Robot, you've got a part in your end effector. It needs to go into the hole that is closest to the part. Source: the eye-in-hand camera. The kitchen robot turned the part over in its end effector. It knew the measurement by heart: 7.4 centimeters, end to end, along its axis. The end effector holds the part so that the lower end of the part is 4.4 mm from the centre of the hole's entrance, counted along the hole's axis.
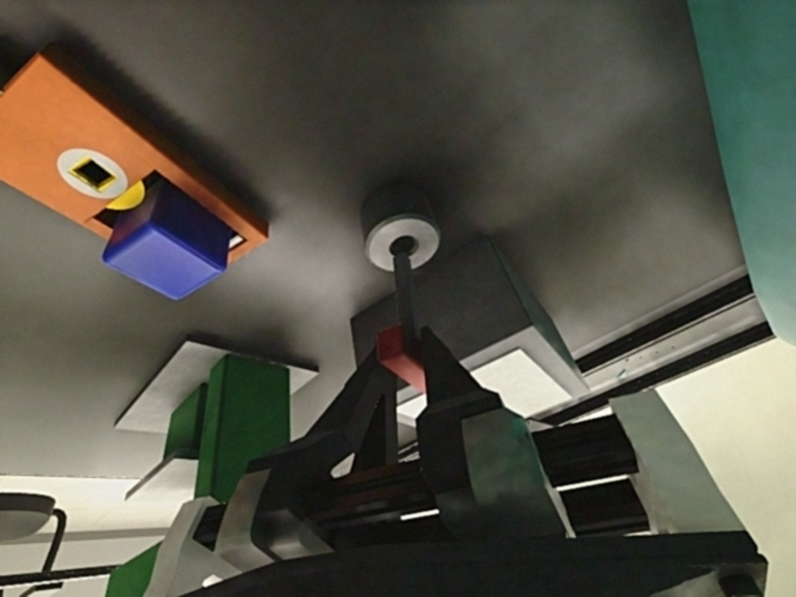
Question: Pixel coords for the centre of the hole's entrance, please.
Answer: [404, 246]

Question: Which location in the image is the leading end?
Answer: [401, 258]

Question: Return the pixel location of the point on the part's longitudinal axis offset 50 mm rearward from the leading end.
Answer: [410, 332]

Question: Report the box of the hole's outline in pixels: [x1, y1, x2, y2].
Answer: [390, 236, 418, 257]

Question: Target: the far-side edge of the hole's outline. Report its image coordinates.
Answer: [406, 256]

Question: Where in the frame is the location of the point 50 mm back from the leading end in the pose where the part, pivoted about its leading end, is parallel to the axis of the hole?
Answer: [421, 330]

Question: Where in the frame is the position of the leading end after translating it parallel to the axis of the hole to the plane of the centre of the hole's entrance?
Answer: [399, 252]

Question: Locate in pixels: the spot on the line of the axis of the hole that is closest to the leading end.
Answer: [405, 252]

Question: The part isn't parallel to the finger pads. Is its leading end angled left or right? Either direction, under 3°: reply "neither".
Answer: neither

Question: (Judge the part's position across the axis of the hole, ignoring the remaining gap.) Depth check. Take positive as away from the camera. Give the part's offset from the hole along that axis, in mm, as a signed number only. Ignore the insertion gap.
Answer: +3.6

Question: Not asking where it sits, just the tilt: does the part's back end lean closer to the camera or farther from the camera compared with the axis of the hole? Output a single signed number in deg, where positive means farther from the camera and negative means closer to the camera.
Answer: 0

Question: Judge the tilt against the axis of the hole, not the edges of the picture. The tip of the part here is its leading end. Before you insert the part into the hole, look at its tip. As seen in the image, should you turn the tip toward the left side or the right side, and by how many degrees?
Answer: The left side, 6 degrees

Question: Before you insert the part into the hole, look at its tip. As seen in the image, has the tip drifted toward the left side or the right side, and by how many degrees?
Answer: The right side, 6 degrees

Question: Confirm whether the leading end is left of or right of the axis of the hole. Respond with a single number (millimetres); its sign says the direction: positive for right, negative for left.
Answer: -3.2

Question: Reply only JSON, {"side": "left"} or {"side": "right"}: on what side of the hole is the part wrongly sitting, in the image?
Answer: {"side": "left"}
